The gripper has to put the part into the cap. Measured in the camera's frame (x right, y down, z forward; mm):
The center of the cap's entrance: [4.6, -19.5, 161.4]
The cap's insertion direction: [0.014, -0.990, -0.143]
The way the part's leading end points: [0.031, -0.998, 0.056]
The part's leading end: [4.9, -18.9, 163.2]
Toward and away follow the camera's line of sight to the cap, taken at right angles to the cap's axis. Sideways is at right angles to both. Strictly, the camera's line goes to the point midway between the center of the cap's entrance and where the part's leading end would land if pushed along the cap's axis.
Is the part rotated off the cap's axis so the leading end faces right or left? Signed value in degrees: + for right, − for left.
1
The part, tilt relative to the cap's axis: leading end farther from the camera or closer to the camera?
Farther
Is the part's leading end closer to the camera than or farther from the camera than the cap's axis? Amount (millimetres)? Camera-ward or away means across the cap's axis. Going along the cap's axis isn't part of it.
1.7 mm farther
